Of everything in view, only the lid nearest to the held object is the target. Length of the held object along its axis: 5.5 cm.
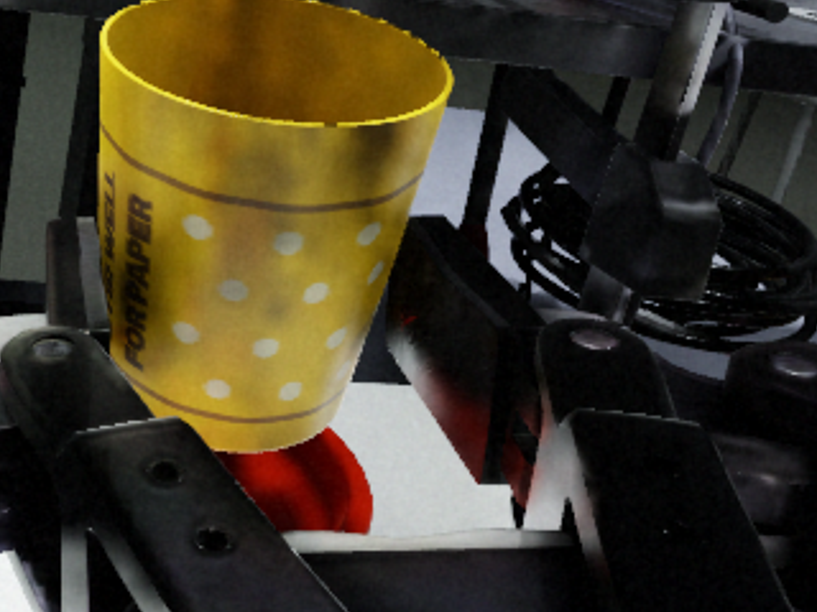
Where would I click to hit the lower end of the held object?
[219, 375]
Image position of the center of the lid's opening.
[206, 455]
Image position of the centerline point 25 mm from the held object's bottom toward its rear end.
[242, 240]
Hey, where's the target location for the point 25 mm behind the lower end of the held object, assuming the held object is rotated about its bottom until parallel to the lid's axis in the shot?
[251, 233]
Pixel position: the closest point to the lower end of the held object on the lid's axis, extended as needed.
[218, 401]
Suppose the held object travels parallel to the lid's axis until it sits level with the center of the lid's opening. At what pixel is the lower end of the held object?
[207, 428]
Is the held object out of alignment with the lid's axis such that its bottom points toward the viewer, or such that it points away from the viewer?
away
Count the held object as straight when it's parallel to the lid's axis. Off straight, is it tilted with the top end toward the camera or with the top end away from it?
Top toward
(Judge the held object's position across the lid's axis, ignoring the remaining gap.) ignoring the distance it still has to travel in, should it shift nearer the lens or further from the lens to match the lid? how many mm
nearer the lens, 7.3 mm
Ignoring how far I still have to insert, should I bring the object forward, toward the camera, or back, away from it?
I should bring it forward.
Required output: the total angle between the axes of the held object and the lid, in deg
7
